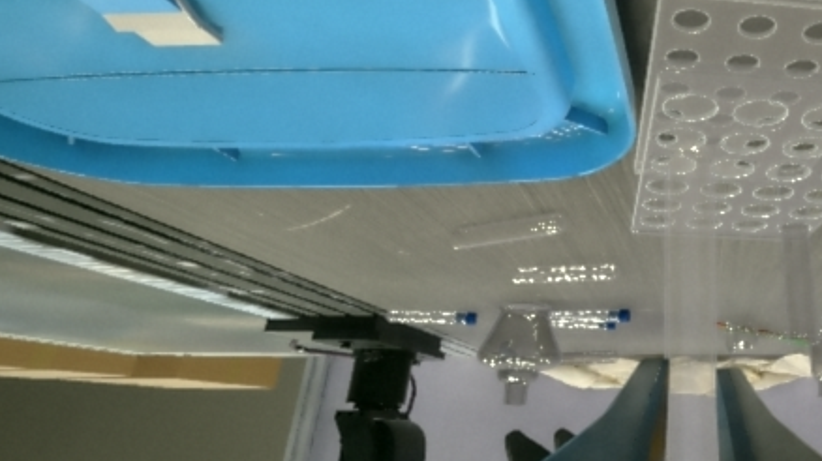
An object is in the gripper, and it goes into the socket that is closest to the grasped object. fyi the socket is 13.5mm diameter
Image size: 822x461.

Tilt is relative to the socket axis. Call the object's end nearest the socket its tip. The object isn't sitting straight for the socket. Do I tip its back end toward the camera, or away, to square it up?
Toward
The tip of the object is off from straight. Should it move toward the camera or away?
away
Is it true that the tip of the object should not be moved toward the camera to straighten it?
Yes
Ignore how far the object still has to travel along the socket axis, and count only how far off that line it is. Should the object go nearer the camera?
No
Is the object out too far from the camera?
No
